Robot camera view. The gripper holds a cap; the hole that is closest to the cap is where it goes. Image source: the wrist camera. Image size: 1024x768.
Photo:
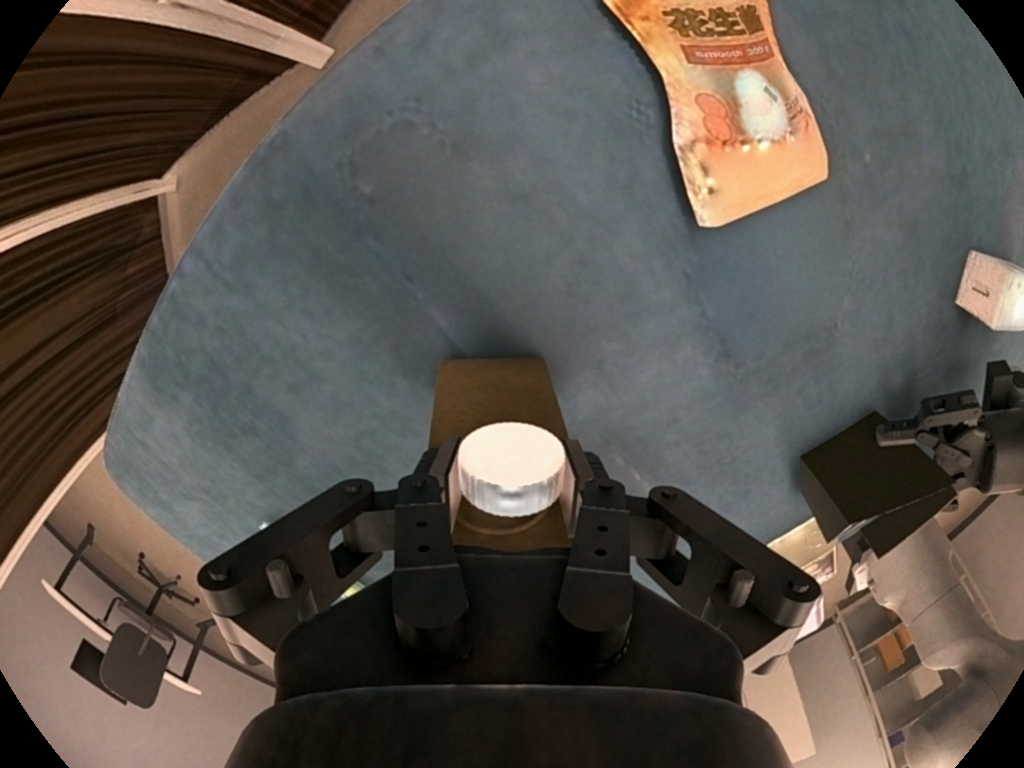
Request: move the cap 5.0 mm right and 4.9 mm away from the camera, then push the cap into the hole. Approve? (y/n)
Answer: No. That move goes the wrong way. Swing the cap's rear end 5° towards the camera, pivoting on its leading end. Shift the cap 5.0 mm left and 4.9 mm away from the camera. Then slide it straight in.
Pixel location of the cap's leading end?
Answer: (511, 480)
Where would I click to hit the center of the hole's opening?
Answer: (498, 491)
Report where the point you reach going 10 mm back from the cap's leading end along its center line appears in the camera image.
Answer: (511, 459)
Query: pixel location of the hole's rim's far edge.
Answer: (499, 458)
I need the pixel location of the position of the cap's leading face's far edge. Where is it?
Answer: (510, 449)
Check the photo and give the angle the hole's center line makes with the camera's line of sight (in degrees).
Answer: 42
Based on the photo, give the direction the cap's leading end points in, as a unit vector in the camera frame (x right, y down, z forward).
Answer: [-0.02, 0.89, 0.46]
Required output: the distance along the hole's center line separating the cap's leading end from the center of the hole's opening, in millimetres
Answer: 11.9
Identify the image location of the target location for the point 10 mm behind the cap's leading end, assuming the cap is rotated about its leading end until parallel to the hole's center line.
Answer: (511, 460)
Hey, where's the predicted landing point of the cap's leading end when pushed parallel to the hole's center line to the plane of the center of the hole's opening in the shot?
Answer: (510, 500)
